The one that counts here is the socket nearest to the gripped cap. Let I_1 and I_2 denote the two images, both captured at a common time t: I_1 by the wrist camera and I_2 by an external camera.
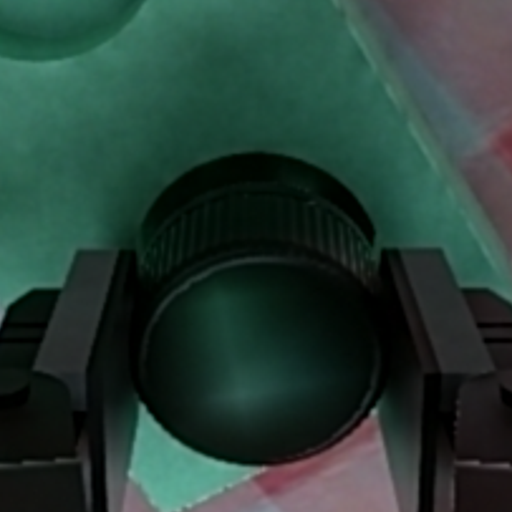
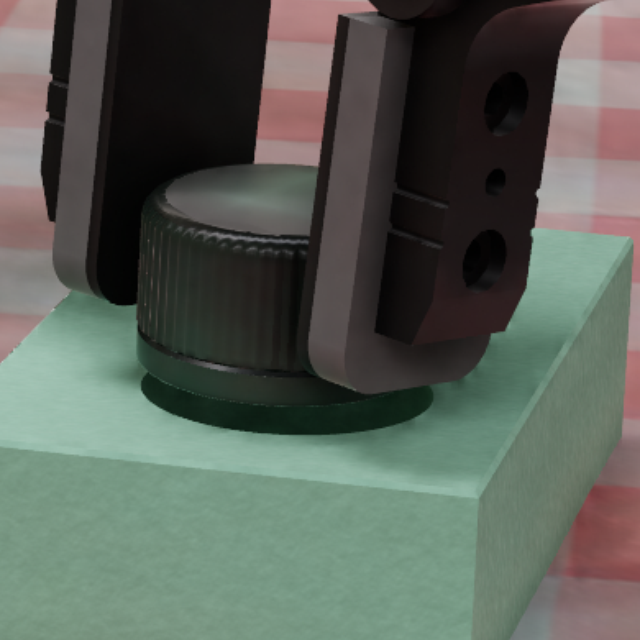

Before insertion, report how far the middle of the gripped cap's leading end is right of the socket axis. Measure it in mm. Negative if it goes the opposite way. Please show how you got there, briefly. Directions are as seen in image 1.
Leading end at [258, 292], socket at [256, 267]
Gap along the axis ≈ 3.6 mm
Pushed straight in, it lands at [258, 279]
Its miss has a component of 2.6 px right
Scale that way ≈ 8.04 px/mm
Offset = 2.6 / 8.04 = 0.3 mm
So: 0.3
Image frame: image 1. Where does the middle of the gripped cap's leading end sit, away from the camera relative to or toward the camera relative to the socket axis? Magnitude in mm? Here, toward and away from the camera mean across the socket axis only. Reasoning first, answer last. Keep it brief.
Image 1: leading end at [258, 292], socket at [256, 267]
Image 2: leading end at [279, 360], socket at [287, 389]
Let g be the gap along the axis, d the offset away from image 1's camera, and s the offset to the right in image 1
s ≈ 0.3 mm
In image 1 it looks 3.1 mm out along the axis: 0.43 g + 0.9 d = 3.1
In image 2 it looks 3.0 mm out along the axis: 0.95 g - 0.21 d - 0.21 s = 3.0
Solving: g = 3.6 mm, d = 1.7 mm
So: Away, 1.7 mm
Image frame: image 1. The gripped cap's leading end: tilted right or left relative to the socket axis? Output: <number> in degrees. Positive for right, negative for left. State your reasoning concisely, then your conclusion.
Leading end at [258, 292]
10 mm back along its center line: [259, 332]
If it were straight, that would be at [257, 331]
The difference has a component of 2.0 px right
At about 8.65 px/mm, that's 2.0 / 8.65 = 0.2 mm
Its rear end leans asin(0.2 / 10) = 1° that way, so its leading end points left
So: -1
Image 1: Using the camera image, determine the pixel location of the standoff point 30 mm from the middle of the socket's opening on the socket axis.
[252, 392]
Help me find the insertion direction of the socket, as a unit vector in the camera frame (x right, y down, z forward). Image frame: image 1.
[0.07, -0.43, 0.90]
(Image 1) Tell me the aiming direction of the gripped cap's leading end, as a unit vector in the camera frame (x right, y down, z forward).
[0.05, -0.45, 0.89]
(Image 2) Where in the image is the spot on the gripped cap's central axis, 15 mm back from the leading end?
[285, 222]
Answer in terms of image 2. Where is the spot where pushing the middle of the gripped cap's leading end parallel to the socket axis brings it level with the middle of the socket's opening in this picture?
[278, 393]
